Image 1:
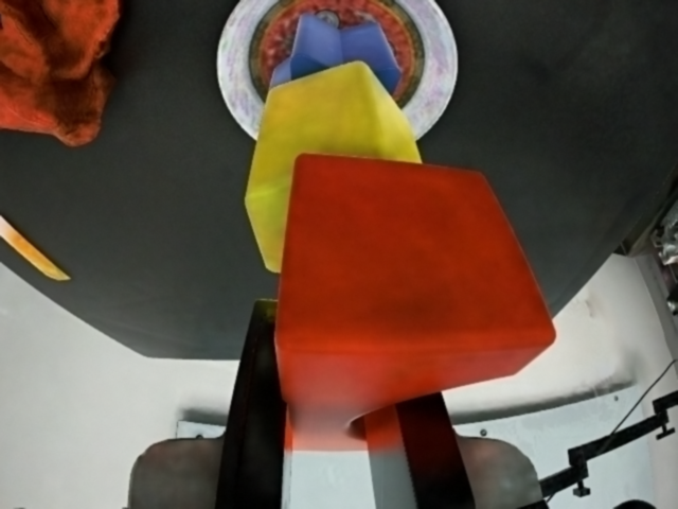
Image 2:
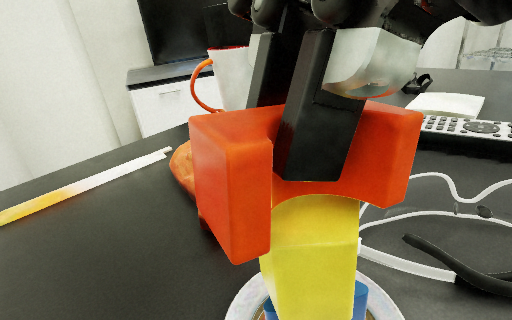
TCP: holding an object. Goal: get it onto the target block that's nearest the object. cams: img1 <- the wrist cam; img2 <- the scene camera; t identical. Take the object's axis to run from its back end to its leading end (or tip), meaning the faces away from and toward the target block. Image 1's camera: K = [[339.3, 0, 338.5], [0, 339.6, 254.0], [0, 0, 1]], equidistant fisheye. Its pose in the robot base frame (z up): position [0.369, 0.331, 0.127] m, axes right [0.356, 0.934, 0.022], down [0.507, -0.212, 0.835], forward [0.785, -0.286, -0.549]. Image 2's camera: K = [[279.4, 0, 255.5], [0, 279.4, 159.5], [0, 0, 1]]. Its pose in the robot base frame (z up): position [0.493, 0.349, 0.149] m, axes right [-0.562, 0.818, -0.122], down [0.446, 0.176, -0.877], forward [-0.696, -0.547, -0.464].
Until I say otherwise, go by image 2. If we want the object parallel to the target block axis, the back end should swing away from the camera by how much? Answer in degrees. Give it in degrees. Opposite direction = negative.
-5.2
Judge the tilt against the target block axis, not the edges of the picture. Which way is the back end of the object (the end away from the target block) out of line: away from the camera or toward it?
Away from the camera
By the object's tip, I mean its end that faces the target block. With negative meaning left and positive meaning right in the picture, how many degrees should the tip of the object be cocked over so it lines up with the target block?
6.2°
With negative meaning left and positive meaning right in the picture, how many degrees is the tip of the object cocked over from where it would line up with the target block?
-6.2°
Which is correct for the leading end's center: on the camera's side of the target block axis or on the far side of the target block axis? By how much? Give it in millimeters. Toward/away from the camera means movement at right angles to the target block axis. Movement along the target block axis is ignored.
Camera's side, 7.1 mm
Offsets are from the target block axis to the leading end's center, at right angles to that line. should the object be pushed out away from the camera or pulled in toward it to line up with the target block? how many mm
pushed out away from the camera, 7.1 mm
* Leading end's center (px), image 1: (363, 282)
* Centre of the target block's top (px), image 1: (342, 238)
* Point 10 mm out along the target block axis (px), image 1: (343, 282)
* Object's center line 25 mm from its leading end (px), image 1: (373, 400)
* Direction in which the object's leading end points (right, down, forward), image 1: [-0.02, -0.75, 0.66]
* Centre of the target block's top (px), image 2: (306, 208)
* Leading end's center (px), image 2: (301, 204)
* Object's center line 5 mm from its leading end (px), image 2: (302, 191)
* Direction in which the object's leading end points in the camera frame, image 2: [0.00, 0.92, 0.40]
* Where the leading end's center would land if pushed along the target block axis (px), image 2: (302, 221)
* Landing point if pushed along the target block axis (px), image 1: (361, 254)
